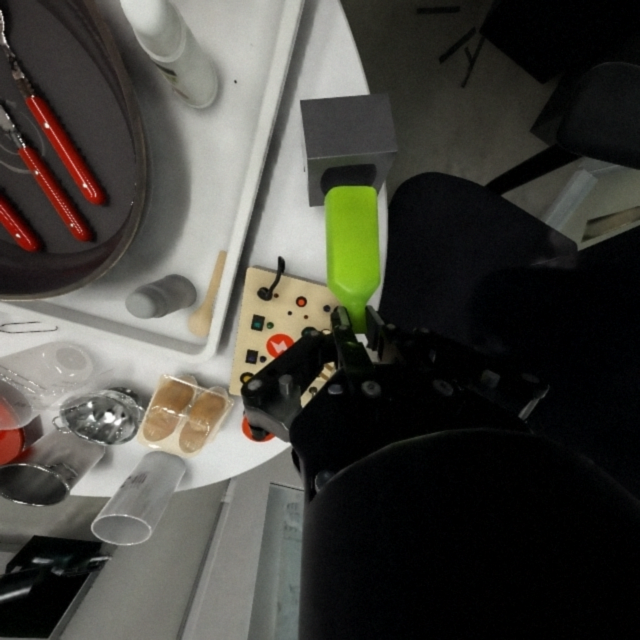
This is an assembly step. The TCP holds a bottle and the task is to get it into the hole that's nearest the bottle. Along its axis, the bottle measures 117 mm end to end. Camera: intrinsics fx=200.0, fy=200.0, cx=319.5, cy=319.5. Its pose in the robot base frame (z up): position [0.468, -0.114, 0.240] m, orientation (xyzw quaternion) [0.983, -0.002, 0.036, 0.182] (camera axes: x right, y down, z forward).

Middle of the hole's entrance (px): (347,181)
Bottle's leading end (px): (350,198)
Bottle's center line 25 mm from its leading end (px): (351,226)
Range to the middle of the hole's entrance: 21.4 cm
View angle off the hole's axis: 52 degrees
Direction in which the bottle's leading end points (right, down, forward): [-0.02, -1.00, 0.08]
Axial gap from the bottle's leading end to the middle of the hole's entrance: 16.3 mm
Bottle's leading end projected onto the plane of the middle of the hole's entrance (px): (347,181)
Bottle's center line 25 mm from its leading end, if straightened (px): (354,225)
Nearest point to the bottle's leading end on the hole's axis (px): (350,198)

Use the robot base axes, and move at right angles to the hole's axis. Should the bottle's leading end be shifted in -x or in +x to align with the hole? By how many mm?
0.1 mm +x

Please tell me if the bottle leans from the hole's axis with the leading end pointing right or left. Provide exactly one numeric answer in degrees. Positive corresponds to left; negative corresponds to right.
-6

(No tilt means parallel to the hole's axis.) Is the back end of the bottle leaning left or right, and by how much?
Left, 6°

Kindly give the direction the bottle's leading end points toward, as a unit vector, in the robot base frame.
[0.00, 0.90, -0.44]

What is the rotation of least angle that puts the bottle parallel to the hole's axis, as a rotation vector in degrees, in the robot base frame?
[-1, 2, 5]
